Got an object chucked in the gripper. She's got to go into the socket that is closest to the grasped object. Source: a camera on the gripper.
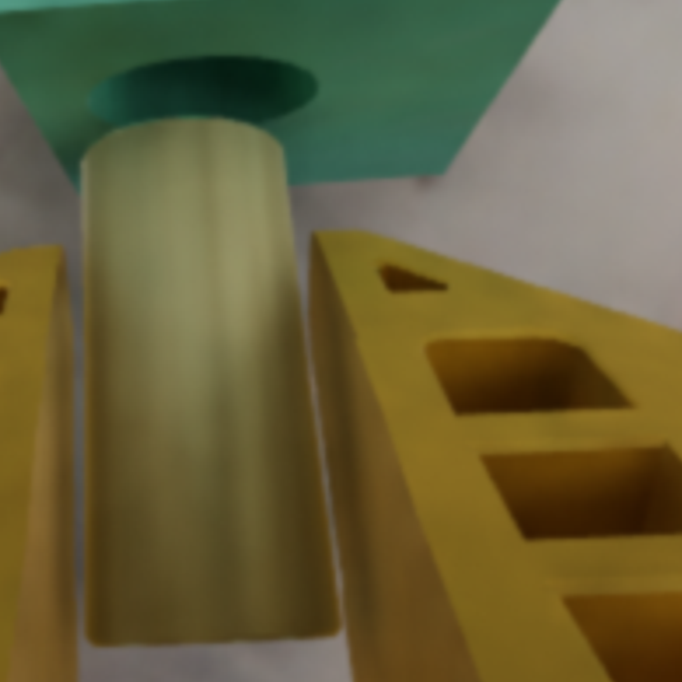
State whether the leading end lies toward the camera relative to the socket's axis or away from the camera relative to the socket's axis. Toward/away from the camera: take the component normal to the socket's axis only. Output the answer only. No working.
away

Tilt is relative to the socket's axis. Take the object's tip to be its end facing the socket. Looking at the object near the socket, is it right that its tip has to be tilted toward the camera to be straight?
Yes

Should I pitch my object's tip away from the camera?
No.

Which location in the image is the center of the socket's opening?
(202, 97)

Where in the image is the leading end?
(182, 154)

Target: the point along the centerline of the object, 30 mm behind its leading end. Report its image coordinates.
(206, 523)

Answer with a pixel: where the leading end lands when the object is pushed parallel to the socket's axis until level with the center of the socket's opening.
(180, 136)

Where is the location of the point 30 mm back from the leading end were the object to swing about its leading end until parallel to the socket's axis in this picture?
(208, 524)
